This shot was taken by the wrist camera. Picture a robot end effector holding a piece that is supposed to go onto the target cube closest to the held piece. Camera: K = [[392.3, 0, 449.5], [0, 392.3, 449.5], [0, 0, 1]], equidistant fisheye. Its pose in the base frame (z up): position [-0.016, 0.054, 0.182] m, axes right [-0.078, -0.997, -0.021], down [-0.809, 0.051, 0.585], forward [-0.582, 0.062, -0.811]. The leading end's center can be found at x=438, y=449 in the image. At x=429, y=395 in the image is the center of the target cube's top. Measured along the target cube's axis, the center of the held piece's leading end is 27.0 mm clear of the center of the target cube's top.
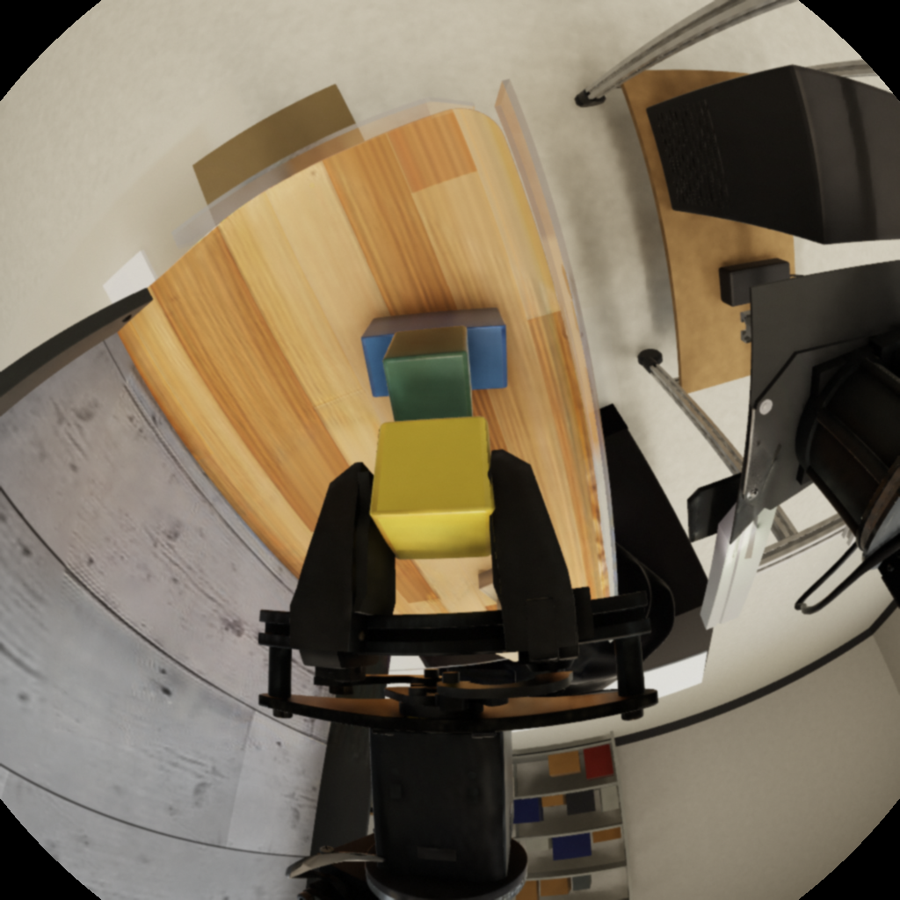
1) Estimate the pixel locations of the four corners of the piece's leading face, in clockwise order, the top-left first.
x=378, y=420, x=487, y=413, x=488, y=474, x=399, y=478

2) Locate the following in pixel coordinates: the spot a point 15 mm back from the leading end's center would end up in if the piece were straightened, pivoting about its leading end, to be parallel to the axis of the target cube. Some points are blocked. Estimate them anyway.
x=435, y=482

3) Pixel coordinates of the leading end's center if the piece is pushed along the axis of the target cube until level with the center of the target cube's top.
x=441, y=405

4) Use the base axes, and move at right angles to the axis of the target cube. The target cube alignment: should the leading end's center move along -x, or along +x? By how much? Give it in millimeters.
4.6 mm +x

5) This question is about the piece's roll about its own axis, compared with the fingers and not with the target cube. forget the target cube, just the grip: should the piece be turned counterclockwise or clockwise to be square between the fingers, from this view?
counterclockwise

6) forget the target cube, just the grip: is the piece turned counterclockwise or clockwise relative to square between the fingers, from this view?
clockwise

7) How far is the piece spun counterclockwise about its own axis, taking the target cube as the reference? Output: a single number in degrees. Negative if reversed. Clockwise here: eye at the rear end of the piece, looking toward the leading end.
-1

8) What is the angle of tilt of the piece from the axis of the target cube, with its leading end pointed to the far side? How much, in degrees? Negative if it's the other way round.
-18

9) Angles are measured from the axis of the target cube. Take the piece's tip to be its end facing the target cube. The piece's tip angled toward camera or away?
toward

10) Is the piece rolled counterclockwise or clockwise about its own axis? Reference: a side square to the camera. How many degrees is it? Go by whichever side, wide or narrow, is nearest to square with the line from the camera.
7 degrees counterclockwise

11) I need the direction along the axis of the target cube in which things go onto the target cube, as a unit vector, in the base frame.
[0.00, 0.00, -1.00]

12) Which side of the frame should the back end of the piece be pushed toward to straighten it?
Left

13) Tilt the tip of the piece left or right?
Right

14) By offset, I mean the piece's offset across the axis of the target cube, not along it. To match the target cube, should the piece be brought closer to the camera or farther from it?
Closer

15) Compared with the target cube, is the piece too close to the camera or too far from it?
Too far

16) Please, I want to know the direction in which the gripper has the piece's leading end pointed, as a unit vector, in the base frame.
[0.31, 0.00, -0.95]

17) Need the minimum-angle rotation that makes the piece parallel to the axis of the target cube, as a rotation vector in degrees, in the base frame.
[0, 18, 0]

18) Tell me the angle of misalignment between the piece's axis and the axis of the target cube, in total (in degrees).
18
